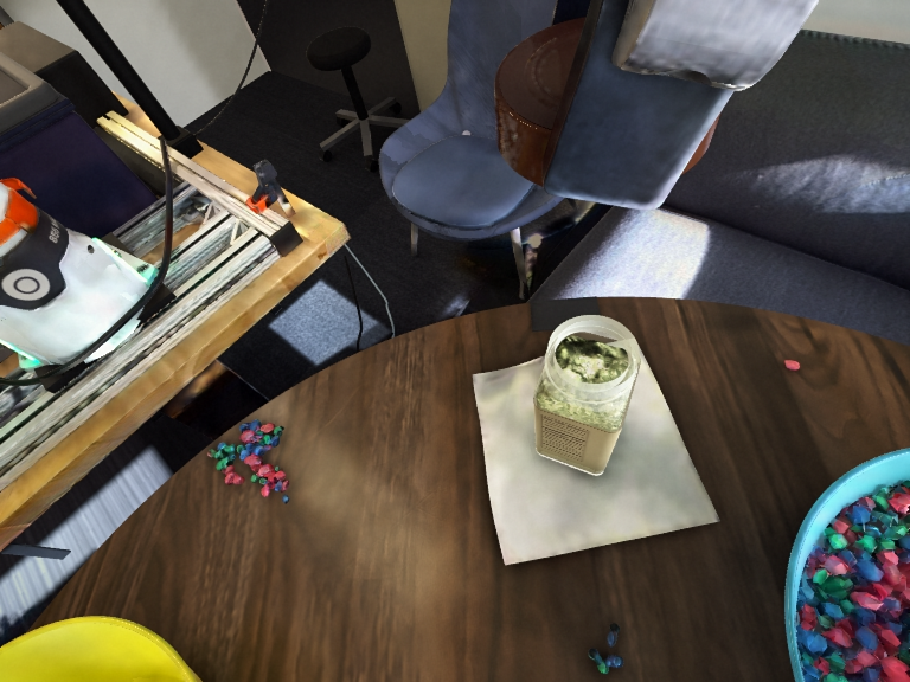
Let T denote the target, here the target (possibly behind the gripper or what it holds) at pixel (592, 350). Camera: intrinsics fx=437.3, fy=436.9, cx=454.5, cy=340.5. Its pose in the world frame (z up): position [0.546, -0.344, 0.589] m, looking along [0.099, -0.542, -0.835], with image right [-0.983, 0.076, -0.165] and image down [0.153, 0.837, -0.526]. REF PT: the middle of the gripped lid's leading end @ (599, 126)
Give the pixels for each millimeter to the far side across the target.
2.0

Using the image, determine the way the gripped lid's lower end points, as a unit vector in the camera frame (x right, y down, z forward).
[0.14, 0.50, 0.85]

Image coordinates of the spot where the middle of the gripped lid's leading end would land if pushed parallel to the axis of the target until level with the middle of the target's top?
(571, 364)

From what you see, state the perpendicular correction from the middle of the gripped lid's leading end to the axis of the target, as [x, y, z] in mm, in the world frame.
[-10.1, -4.9, 0.0]

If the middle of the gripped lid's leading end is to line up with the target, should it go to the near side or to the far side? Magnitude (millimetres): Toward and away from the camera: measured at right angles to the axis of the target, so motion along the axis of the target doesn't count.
8 mm to the far side

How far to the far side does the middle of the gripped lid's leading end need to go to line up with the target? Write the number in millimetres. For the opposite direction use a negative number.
8

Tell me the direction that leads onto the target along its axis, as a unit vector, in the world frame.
[0.00, 0.00, -1.00]

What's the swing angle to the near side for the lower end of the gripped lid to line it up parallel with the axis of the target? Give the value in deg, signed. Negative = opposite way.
1

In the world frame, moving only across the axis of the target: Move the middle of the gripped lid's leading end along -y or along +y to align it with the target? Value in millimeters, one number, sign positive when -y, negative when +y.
5
